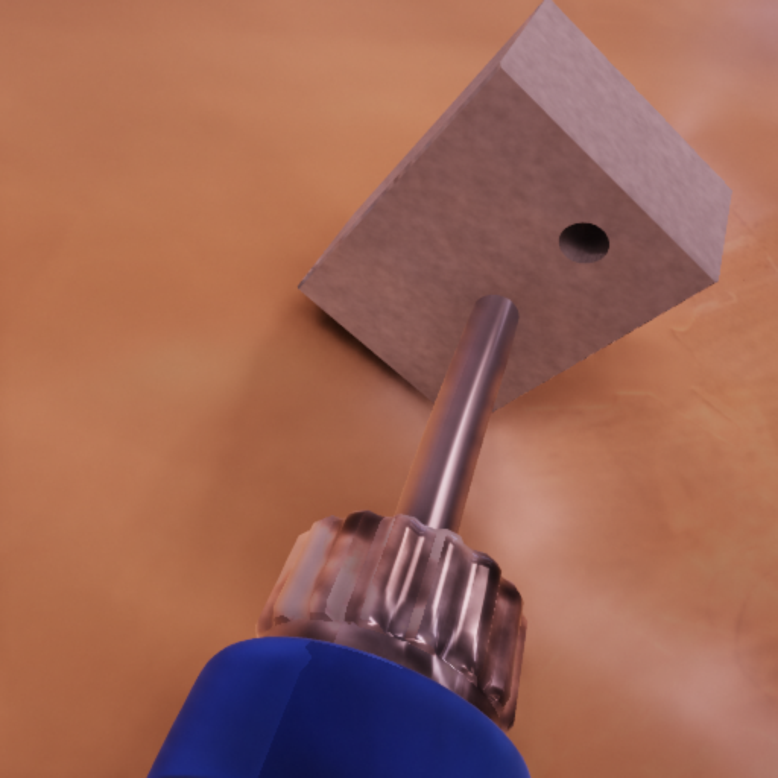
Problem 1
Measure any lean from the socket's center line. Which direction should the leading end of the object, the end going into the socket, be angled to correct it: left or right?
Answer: right

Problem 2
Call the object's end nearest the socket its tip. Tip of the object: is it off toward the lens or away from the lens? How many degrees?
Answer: Away from the lens, 4.2°

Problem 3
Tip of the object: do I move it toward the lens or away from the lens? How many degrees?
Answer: Toward the lens, 4.2°

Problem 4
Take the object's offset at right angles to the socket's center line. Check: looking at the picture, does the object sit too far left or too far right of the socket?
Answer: Too far left
